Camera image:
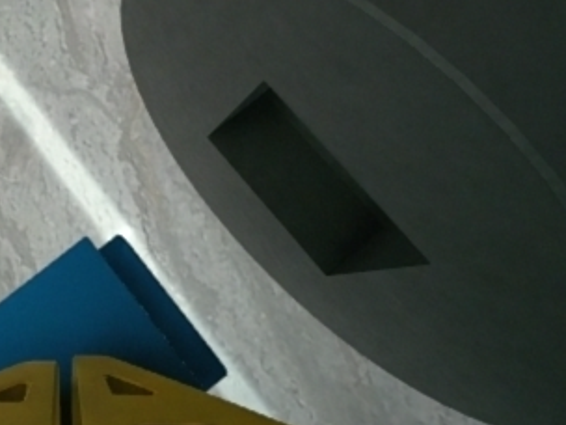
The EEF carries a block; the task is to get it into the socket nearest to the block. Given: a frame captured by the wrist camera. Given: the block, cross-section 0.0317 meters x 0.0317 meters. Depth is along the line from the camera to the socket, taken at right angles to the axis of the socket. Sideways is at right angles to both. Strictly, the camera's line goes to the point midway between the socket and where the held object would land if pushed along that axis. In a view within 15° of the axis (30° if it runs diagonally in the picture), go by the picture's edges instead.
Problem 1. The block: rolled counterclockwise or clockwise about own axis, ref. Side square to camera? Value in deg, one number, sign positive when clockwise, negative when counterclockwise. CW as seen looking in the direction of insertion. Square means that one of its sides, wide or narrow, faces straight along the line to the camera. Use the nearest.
5.0
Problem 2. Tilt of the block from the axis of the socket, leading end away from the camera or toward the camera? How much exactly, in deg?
Toward, 5.5 deg
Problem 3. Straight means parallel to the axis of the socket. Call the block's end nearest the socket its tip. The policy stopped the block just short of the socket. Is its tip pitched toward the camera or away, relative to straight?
Its tip is pitched toward the camera.
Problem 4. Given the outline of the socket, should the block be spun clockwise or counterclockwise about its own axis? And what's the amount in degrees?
Clockwise, 0.9 deg
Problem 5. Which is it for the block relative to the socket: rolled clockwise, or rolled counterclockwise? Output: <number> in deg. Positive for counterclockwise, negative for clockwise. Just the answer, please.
0.9
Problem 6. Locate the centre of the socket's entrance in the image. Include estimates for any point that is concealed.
(298, 188)
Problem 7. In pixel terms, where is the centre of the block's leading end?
(165, 298)
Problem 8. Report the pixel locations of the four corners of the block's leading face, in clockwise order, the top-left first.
(120, 230), (233, 376), (203, 355), (114, 240)
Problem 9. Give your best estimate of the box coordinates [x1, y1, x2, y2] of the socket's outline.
[206, 79, 431, 276]
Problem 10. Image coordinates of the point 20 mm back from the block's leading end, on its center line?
(73, 371)
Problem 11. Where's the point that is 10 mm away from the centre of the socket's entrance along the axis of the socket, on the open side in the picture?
(258, 222)
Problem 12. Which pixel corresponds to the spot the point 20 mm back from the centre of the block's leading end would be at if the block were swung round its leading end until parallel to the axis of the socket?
(73, 373)
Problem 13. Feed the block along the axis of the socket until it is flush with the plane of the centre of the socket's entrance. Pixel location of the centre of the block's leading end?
(301, 187)
